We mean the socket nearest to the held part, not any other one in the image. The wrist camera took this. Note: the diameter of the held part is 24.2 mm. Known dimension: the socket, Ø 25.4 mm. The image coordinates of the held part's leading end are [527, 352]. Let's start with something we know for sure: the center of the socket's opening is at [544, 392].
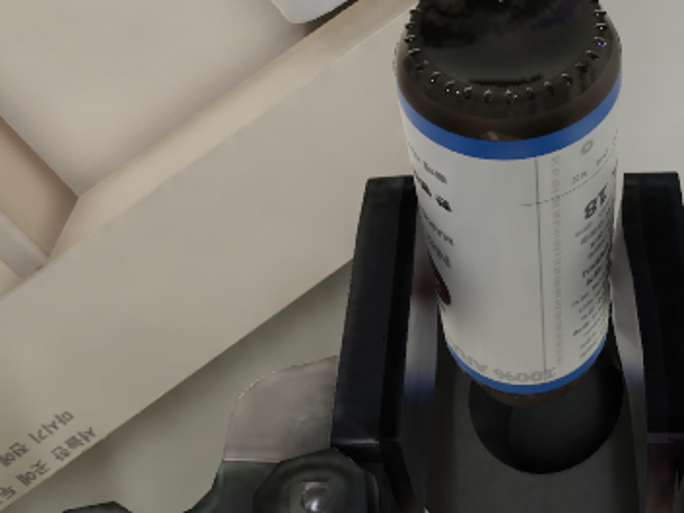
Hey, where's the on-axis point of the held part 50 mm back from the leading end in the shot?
[514, 149]
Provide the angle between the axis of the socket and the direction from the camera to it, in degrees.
22°
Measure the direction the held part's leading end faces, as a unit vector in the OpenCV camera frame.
[0.06, 0.63, 0.77]
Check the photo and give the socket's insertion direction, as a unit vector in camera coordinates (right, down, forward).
[0.30, 0.47, 0.83]
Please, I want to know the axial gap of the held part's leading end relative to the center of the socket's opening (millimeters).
7.5 mm
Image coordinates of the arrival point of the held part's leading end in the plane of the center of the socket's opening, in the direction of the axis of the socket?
[540, 367]
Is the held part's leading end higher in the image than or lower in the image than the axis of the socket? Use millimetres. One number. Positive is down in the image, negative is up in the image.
-4.1
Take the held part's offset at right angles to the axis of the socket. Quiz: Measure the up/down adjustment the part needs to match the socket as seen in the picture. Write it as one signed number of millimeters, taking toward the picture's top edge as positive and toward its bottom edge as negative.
-4.1 mm
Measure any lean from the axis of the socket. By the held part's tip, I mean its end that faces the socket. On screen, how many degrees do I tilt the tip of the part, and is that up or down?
9°, up
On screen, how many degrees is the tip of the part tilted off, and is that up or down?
9°, down
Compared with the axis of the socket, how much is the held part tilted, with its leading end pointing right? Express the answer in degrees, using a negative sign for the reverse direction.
-14
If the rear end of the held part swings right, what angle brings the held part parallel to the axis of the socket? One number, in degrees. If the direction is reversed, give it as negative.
-14
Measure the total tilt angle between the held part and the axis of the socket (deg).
17°
